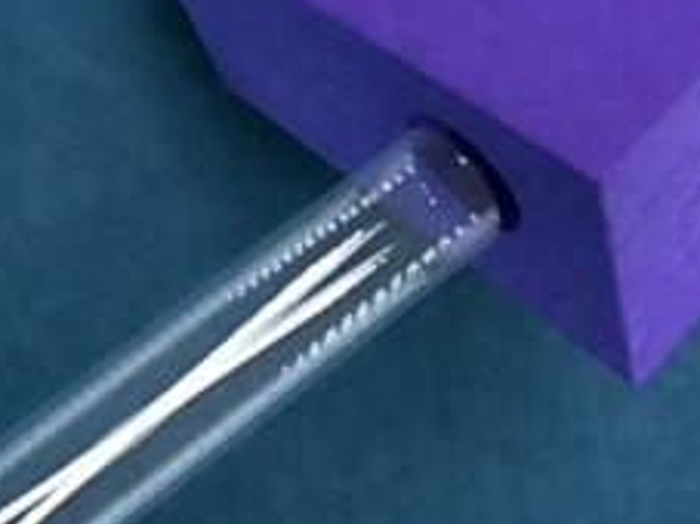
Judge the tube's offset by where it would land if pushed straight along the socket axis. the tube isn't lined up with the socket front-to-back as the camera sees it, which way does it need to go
back, away from the camera
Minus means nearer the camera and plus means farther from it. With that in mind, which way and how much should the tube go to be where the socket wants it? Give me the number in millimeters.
+14 mm
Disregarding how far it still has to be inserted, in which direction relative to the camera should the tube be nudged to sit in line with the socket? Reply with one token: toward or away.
away
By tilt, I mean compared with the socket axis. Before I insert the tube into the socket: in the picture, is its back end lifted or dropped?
Lifted
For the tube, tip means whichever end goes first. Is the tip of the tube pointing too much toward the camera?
No
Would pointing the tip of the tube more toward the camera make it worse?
No
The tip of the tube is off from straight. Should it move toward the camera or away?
toward
